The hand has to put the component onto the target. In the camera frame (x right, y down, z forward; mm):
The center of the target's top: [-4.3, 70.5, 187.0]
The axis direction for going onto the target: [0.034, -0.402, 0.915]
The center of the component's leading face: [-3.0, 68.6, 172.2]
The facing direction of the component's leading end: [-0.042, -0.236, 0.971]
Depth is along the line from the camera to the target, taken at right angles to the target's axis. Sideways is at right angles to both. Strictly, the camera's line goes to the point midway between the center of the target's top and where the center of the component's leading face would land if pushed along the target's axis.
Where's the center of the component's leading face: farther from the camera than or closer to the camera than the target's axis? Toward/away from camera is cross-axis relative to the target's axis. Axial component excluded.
closer
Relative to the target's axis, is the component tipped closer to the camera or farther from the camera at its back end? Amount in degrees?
closer, 10.3°
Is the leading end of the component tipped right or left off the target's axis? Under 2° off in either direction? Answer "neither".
left
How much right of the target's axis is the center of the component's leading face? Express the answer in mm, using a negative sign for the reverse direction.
1
